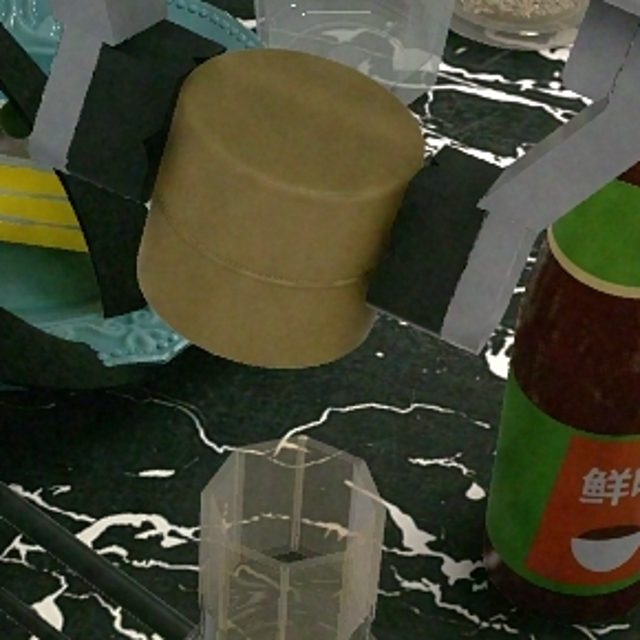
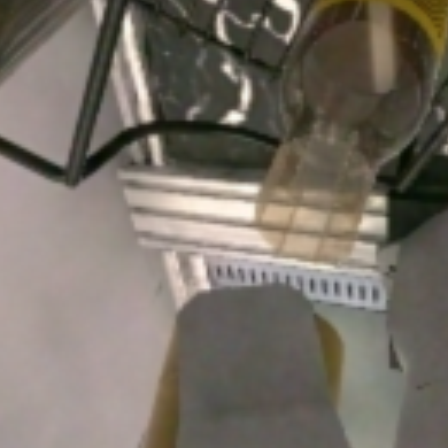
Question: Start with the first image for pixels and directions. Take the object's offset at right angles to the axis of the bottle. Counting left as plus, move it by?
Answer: -6.1 mm
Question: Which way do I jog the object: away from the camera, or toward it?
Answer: toward
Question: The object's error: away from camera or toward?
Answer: Away from the camera.
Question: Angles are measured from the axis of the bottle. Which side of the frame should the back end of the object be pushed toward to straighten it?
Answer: Left
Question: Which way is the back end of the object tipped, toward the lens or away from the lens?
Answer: Away from the lens
